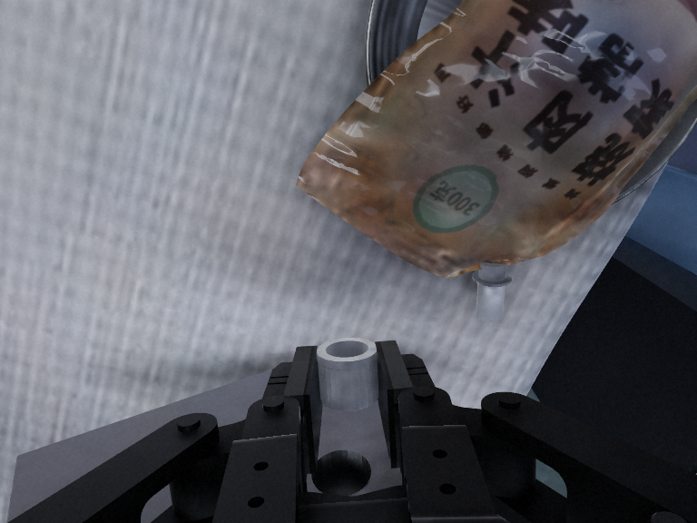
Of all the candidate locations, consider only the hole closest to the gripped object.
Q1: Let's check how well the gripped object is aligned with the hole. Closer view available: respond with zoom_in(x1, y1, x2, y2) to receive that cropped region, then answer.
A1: zoom_in(250, 300, 460, 510)
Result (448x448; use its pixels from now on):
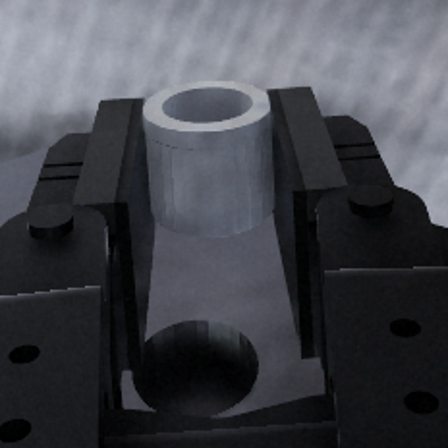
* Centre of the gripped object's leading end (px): (213, 207)
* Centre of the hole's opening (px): (195, 366)
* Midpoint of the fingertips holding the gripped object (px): (211, 172)
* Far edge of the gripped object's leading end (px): (209, 179)
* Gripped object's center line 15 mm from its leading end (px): (207, 114)
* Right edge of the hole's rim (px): (258, 360)
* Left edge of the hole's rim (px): (131, 372)
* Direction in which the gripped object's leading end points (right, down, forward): [0.05, 0.98, 0.21]
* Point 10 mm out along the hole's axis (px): (190, 316)
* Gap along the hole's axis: 27 mm
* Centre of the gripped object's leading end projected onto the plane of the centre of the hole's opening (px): (223, 347)
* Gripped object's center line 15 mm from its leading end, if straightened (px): (206, 122)
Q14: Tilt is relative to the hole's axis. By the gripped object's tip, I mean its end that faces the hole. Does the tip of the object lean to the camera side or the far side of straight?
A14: It leans to the camera side, by 9°.
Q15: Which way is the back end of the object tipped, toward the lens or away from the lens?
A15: Away from the lens
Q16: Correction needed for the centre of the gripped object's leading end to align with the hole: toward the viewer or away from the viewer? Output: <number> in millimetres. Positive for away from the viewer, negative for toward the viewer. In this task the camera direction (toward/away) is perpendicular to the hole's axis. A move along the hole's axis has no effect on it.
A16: -3
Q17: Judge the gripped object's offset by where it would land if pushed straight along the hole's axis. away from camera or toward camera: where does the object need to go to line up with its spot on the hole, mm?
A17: toward camera, 3 mm
